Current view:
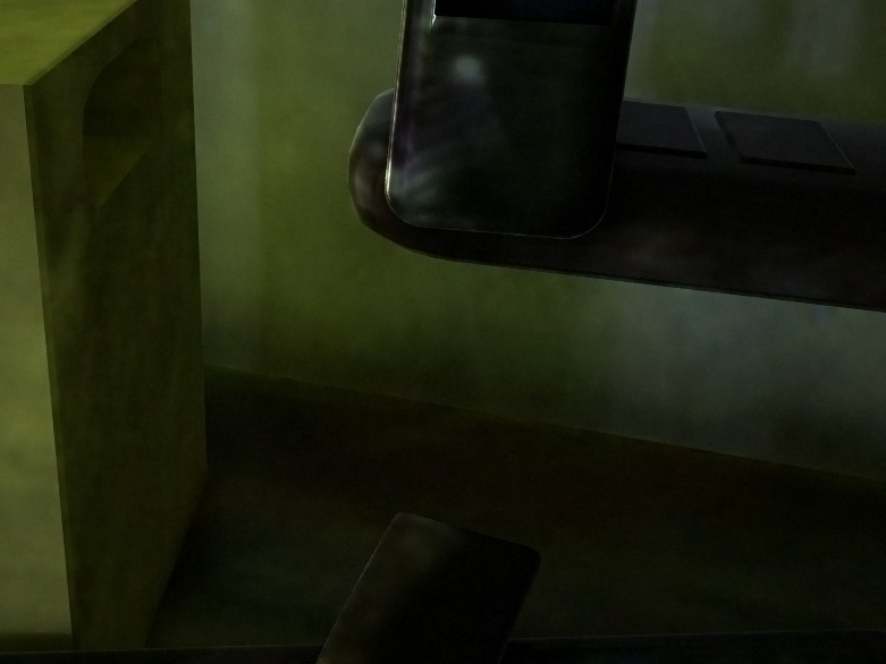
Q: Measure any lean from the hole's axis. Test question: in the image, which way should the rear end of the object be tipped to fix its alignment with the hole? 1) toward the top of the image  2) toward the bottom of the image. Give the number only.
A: 1
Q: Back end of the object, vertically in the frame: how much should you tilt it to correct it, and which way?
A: 4.2°, up
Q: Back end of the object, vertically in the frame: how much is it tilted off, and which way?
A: 4.2°, down
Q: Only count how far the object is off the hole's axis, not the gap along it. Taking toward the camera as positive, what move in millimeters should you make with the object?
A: -9.0 mm
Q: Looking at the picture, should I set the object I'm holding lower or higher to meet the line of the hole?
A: higher
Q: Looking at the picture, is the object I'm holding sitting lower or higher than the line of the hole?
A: lower
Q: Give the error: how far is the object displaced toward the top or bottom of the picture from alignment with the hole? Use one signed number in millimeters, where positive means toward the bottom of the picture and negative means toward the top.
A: +3.6 mm
